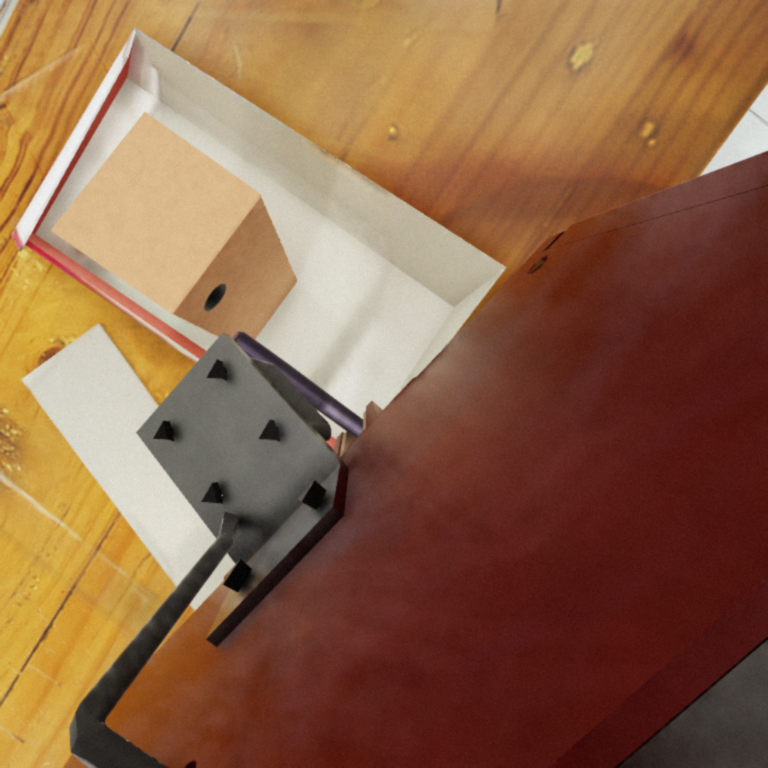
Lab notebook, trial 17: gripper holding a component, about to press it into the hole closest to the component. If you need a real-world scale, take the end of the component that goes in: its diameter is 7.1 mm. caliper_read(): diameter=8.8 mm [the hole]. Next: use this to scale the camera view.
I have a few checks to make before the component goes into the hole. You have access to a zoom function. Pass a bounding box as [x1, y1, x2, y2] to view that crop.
[140, 230, 310, 400]
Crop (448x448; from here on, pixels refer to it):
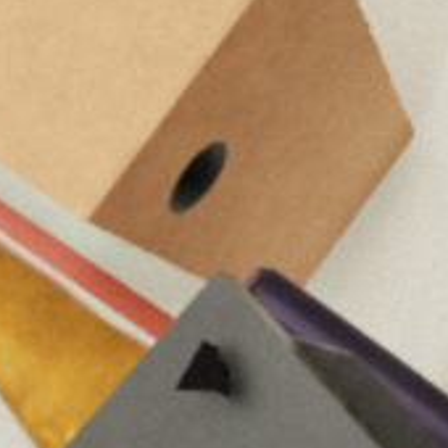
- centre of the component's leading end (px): (248, 282)
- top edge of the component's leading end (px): (265, 260)
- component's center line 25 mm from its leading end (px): (409, 400)
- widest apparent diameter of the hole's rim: 75 px
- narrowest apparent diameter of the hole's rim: 28 px
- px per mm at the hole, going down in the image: 8.4
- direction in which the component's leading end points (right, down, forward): [-0.67, -0.56, -0.48]
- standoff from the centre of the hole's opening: 11.9 mm
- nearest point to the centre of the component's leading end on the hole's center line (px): (281, 235)
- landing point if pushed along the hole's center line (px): (165, 225)
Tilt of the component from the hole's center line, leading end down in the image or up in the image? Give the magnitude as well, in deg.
up, 2 degrees
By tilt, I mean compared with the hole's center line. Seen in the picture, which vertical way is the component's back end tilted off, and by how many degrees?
Down, 2°
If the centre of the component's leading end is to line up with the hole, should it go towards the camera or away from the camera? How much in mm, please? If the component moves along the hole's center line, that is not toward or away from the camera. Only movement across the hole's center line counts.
towards, 0.4 mm
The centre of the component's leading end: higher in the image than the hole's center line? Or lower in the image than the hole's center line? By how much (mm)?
lower, 6.8 mm
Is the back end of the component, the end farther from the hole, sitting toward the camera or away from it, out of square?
Away from it
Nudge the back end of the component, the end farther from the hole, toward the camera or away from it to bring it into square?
Toward the camera
